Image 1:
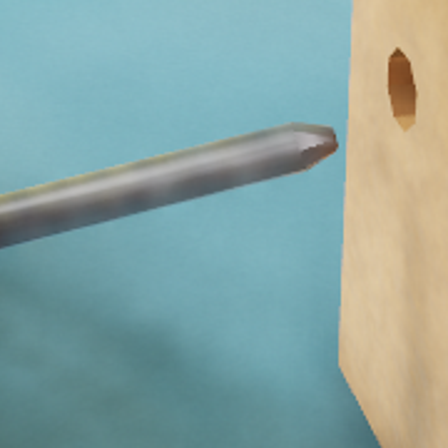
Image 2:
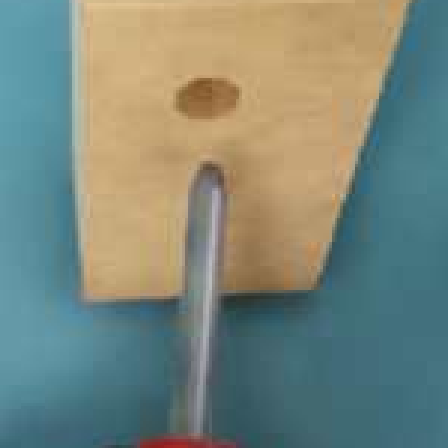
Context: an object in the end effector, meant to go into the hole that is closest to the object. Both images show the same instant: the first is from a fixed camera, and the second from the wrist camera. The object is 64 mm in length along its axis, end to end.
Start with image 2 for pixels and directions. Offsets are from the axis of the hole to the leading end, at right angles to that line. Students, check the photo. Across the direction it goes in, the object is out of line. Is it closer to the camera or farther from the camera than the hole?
Farther
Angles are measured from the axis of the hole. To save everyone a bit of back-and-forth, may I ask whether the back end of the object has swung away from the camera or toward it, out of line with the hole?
Away
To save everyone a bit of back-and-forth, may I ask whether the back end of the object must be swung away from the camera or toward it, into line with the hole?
Toward
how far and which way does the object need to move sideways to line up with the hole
1 mm right
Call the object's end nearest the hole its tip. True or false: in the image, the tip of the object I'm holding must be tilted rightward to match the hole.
False
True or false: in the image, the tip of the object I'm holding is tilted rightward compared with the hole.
True
